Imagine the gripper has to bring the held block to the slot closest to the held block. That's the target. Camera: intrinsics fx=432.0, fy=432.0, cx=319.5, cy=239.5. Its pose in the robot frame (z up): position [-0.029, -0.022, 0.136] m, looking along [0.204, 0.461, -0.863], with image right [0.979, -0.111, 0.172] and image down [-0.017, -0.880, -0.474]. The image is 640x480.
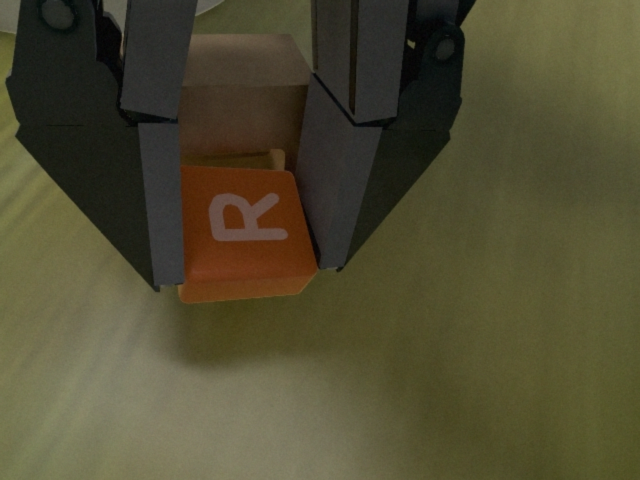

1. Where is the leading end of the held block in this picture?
[231, 181]

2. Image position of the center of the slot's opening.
[228, 176]

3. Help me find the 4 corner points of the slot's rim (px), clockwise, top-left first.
[163, 157], [285, 147], [282, 191], [171, 203]

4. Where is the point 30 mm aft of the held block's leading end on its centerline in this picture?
[250, 285]

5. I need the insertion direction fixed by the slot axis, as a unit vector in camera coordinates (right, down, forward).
[-0.28, -0.72, 0.64]

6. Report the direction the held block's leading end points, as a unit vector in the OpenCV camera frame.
[-0.24, -0.87, 0.44]

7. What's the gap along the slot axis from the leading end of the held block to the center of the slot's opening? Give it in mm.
7 mm

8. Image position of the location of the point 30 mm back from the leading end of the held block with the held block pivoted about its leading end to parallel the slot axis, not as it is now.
[251, 267]

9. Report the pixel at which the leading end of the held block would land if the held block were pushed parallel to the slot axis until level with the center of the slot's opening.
[227, 166]

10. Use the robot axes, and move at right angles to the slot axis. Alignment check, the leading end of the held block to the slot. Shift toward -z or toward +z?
-z

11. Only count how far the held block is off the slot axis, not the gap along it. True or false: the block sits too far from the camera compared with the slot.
False

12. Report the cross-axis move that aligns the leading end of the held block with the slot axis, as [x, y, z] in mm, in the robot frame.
[0.1, -0.9, -3.2]

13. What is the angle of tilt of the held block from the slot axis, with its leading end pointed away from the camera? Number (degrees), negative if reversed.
-15

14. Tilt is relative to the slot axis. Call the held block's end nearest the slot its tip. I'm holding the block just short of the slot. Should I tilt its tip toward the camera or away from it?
Away from the camera.

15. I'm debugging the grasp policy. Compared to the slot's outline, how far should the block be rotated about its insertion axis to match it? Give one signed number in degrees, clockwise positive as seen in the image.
-13°

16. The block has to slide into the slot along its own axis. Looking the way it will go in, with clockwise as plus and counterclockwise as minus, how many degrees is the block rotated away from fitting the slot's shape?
+13°

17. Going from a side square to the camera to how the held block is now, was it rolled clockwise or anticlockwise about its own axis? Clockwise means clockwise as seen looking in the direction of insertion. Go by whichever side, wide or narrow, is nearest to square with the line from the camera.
Clockwise

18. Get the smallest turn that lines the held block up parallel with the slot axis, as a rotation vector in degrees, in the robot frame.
[-15, -2, 0]

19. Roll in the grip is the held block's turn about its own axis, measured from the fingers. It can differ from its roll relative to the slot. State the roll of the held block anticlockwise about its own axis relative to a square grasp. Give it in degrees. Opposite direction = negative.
-7

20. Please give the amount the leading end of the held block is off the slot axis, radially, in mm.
3 mm
